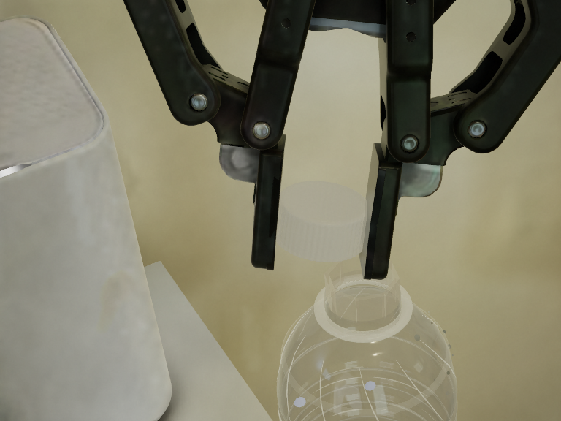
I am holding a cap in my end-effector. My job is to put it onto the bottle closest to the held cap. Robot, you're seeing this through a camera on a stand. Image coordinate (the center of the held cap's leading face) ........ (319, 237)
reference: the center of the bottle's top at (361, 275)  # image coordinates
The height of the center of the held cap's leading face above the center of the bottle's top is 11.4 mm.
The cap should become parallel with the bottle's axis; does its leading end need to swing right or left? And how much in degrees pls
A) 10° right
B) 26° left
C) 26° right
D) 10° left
A

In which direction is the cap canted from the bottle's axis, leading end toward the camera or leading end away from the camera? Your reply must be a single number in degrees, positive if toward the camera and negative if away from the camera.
7

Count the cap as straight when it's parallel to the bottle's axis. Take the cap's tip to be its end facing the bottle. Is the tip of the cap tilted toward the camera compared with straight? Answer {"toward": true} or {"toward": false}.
{"toward": true}

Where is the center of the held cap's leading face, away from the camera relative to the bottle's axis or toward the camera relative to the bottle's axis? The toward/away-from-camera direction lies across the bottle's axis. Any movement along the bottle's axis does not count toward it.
away

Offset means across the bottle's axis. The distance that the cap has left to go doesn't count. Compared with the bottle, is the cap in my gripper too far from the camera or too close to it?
It's too far from the camera.

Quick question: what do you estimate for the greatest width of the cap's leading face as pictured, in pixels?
92 px

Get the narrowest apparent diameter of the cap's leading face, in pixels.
46 px

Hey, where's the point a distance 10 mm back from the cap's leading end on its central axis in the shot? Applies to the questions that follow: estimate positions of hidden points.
(323, 210)

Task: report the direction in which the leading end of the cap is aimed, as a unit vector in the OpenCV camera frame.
[-0.09, 0.87, 0.48]

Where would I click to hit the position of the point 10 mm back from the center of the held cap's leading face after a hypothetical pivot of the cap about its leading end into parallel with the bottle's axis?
(317, 212)

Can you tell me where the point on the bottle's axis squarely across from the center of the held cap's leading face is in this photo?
(360, 247)

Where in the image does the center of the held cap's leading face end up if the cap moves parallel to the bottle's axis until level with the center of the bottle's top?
(321, 265)
